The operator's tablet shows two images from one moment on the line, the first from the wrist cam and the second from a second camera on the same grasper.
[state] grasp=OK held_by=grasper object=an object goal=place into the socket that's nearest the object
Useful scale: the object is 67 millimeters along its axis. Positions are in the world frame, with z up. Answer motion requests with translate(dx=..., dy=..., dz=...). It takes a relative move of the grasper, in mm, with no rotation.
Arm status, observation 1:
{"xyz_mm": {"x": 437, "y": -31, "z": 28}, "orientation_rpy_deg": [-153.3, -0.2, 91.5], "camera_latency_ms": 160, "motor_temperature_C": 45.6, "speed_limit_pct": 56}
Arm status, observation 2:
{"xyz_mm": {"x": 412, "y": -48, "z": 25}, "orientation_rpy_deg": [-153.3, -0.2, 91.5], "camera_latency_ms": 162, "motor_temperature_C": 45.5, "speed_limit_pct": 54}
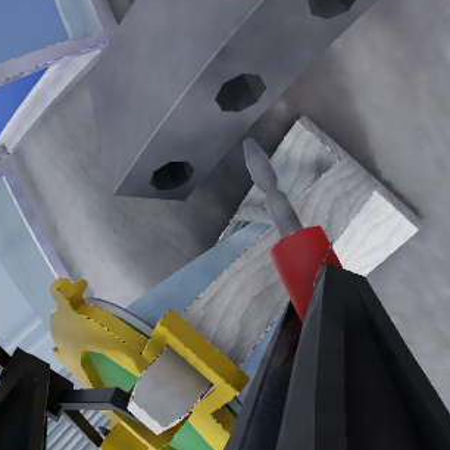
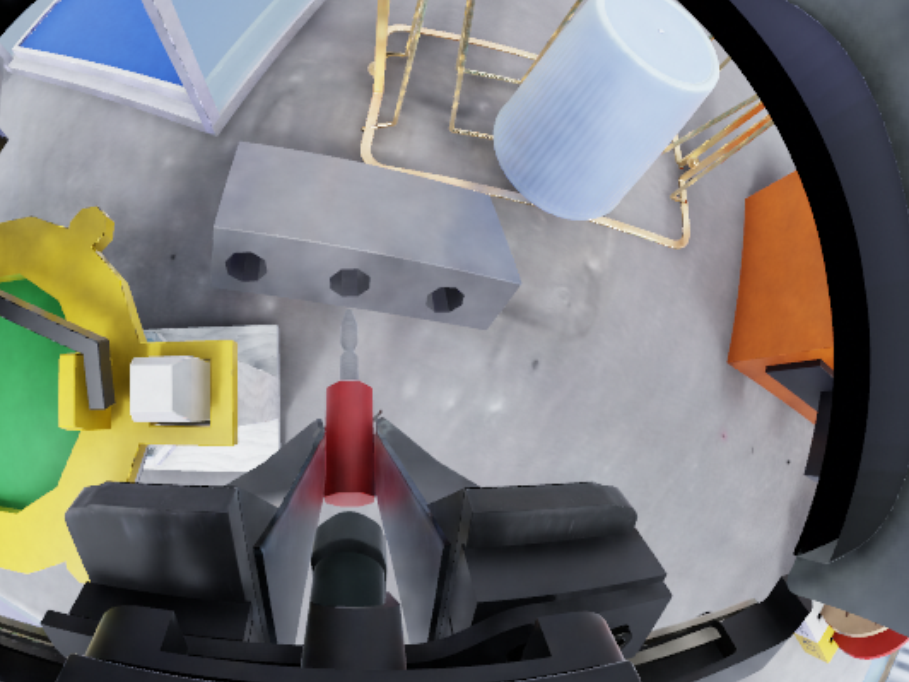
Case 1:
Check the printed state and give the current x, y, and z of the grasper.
{"x": 412, "y": -48, "z": 25}
